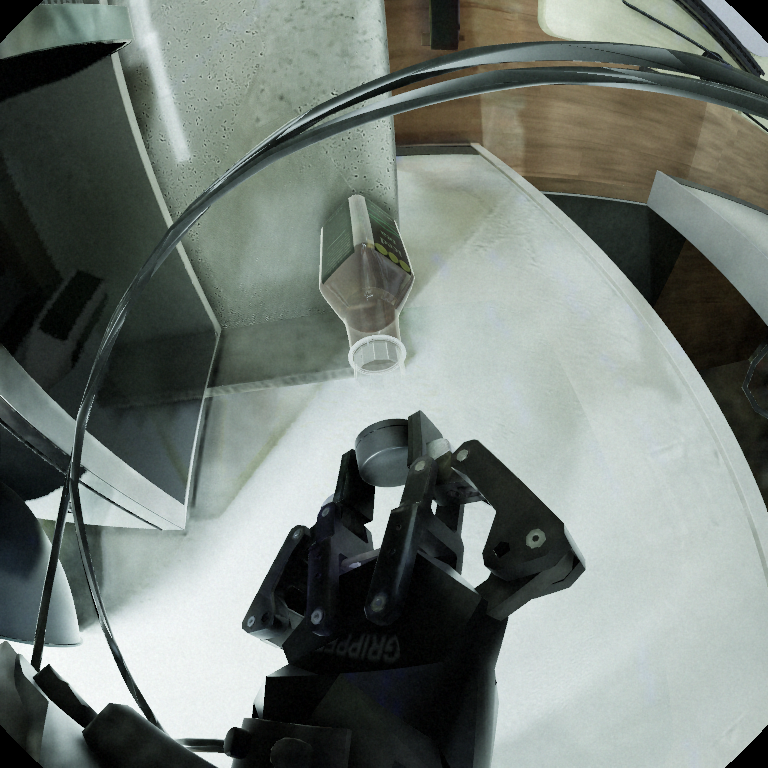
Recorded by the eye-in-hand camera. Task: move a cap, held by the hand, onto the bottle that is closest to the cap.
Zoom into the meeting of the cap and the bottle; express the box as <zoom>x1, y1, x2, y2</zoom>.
<zoom>300, 250, 540, 490</zoom>
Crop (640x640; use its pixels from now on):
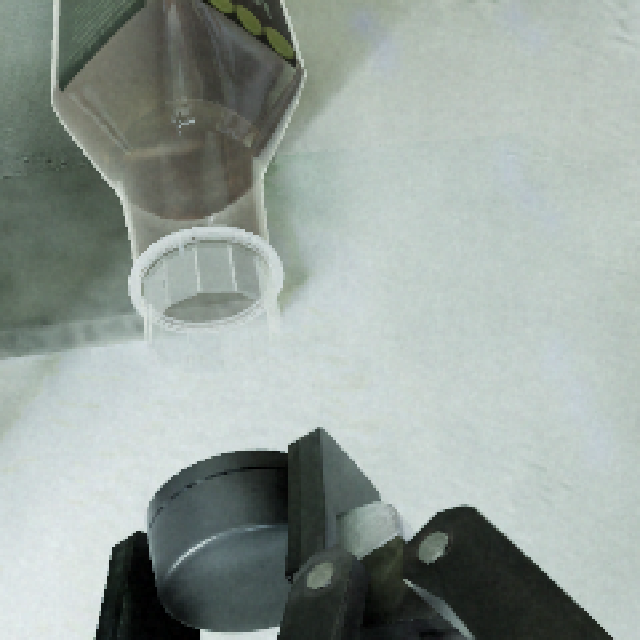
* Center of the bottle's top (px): (213,333)
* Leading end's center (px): (239,510)
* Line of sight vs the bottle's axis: 51.2°
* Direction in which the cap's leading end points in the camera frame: [-0.17, -0.71, 0.69]
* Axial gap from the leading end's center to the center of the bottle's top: 55 mm
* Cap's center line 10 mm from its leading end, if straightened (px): (245,554)
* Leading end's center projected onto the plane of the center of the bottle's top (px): (210,304)
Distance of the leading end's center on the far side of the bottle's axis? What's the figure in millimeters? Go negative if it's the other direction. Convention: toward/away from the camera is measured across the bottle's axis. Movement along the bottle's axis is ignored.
-11
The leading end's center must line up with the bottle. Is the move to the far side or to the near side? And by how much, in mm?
11 mm to the far side
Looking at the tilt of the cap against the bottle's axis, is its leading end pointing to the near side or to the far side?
Far side
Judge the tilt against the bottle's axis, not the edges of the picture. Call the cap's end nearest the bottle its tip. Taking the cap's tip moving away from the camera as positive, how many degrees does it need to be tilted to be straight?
-6.2°
